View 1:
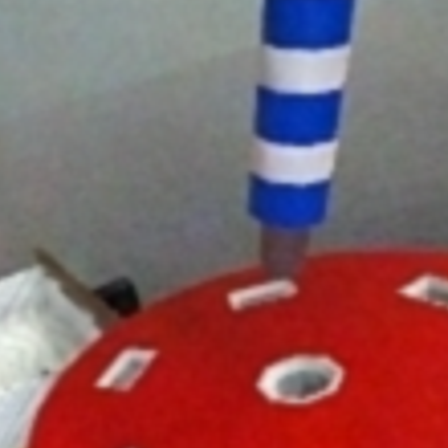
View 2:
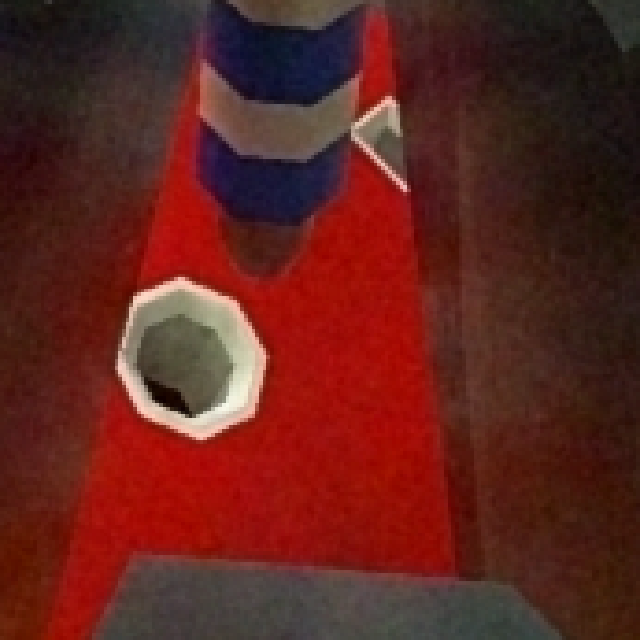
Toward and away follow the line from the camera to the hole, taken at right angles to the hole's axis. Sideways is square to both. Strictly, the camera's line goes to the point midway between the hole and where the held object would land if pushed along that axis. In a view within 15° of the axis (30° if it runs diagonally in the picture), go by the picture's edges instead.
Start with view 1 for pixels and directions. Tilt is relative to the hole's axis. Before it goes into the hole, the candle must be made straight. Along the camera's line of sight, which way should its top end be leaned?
Away from the camera
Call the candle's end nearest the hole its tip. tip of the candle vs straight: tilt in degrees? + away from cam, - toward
+5°
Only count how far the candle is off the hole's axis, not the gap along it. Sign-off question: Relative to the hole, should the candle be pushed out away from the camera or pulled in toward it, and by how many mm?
In toward the camera, 3 mm
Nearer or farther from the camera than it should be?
farther
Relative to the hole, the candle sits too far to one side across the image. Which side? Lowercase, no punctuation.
right
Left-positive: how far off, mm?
-1 mm
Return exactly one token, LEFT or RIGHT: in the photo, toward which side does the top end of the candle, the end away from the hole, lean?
RIGHT
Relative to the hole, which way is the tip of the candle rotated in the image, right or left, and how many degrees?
Left, 15 degrees
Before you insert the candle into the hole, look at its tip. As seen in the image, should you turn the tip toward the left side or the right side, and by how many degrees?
The right side, 15 degrees
